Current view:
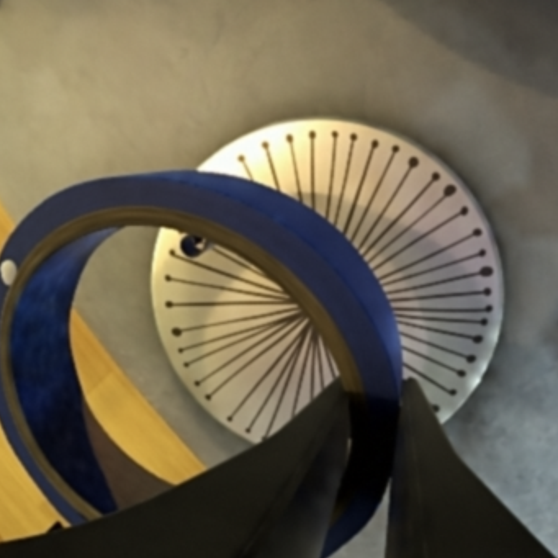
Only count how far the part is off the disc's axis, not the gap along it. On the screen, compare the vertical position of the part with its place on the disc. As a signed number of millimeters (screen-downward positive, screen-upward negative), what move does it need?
-9.9 mm
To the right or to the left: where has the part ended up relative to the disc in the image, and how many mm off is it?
To the left, 22.5 mm
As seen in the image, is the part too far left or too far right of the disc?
Too far left
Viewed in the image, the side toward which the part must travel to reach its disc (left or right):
Right
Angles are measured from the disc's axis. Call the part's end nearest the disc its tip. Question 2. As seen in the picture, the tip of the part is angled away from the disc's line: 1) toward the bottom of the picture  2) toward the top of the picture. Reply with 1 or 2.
2
